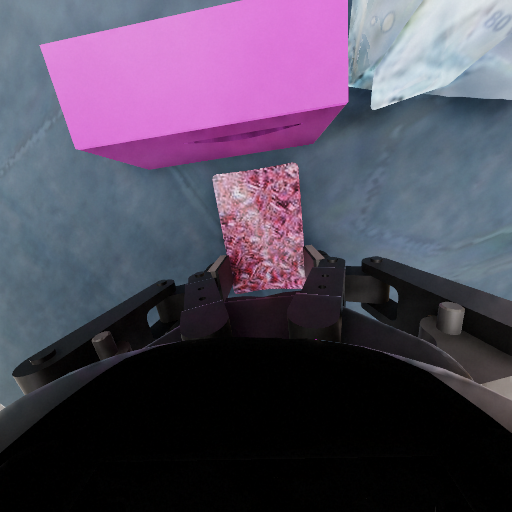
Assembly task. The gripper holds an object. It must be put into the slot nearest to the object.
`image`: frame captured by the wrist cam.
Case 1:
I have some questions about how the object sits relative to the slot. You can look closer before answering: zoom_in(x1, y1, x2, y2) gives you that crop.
zoom_in(120, 80, 420, 380)
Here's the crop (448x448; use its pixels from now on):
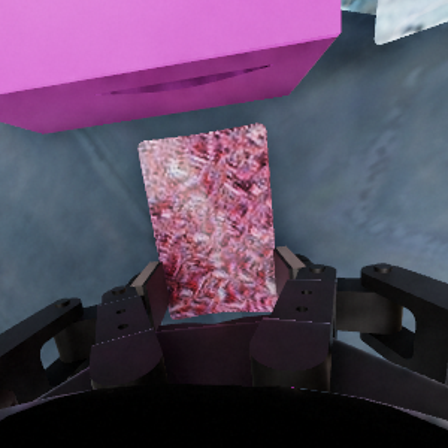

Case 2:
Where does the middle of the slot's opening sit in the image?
x=182, y=84

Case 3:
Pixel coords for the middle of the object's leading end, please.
x=200, y=132

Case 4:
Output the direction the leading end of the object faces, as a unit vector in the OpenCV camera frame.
[-0.14, -0.95, -0.28]

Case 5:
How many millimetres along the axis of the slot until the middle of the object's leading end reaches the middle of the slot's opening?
10.9 mm

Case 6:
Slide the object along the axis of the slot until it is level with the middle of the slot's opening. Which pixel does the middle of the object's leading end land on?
x=196, y=105

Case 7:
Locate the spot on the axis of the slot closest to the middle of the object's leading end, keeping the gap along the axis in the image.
x=187, y=120

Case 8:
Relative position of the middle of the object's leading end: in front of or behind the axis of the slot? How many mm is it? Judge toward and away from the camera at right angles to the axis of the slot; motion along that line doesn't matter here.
Behind, 27.6 mm

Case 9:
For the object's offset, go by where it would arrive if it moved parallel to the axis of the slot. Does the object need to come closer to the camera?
Yes.

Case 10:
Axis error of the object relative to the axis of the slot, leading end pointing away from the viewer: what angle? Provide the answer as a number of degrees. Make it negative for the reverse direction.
-0.9

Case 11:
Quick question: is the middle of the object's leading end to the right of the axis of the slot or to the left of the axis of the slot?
Right

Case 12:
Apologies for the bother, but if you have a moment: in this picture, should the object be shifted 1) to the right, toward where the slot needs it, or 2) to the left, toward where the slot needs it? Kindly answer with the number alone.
2

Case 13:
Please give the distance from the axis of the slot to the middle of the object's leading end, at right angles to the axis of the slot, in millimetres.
27.9 mm
